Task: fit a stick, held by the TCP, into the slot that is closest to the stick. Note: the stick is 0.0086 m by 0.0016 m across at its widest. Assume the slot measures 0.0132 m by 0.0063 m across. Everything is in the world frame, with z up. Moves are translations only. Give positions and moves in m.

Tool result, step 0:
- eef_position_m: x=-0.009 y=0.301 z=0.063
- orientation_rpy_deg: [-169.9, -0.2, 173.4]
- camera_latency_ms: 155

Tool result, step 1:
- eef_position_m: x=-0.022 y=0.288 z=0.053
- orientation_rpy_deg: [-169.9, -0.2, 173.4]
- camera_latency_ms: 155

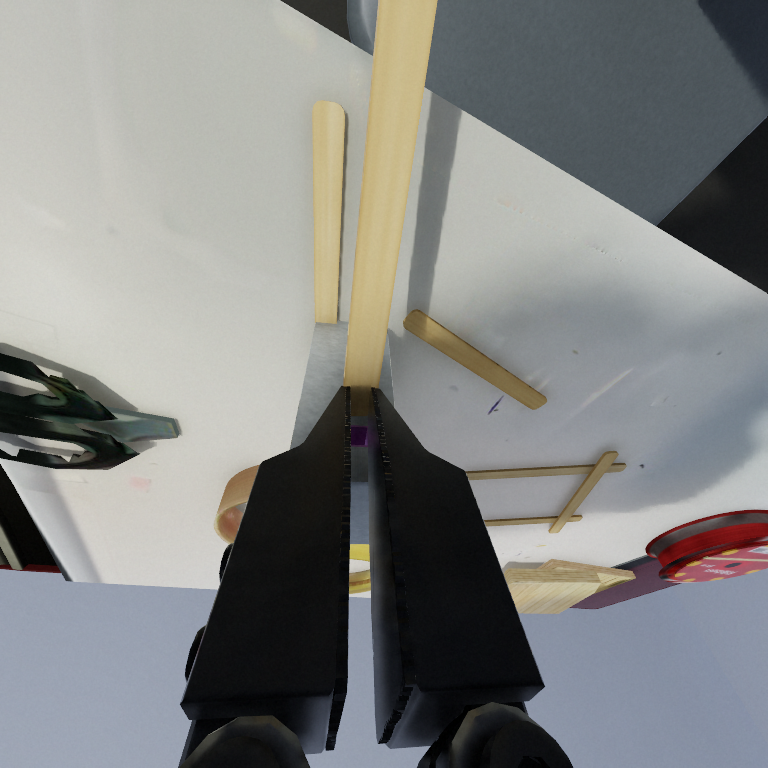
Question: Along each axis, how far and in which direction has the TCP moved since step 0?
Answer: x=-0.013 y=-0.013 z=-0.010

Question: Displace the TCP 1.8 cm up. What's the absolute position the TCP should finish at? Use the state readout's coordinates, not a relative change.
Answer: x=-0.022 y=0.288 z=0.071
